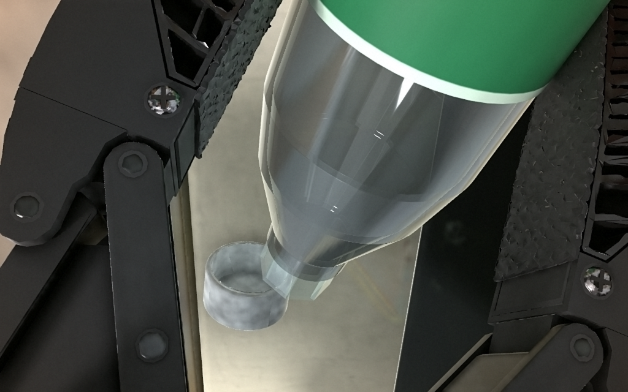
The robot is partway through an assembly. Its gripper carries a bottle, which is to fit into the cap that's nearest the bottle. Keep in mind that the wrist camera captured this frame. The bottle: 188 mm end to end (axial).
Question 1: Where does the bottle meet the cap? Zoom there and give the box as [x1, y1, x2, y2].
[140, 32, 500, 392]
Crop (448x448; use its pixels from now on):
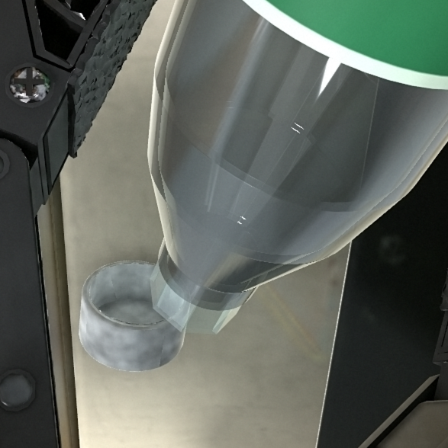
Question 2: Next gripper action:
Tilt the bottle's back end 11° left and 12° farther from the camera, pivoting on its leading end. Move the bottle 14.5 mm left and 6.4 mm farther from the camera. Then push it straight in.
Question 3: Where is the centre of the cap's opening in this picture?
(137, 292)
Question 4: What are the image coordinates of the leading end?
(193, 296)
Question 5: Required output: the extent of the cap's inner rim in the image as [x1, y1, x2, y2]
[89, 263, 184, 324]
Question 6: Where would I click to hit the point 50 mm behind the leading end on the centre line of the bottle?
(265, 157)
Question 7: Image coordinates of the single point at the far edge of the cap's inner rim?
(143, 264)
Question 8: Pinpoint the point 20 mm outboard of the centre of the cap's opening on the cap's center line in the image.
(145, 231)
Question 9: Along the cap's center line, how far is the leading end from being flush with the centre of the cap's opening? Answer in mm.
6.8 mm
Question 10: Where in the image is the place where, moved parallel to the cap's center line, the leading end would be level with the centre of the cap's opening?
(189, 316)
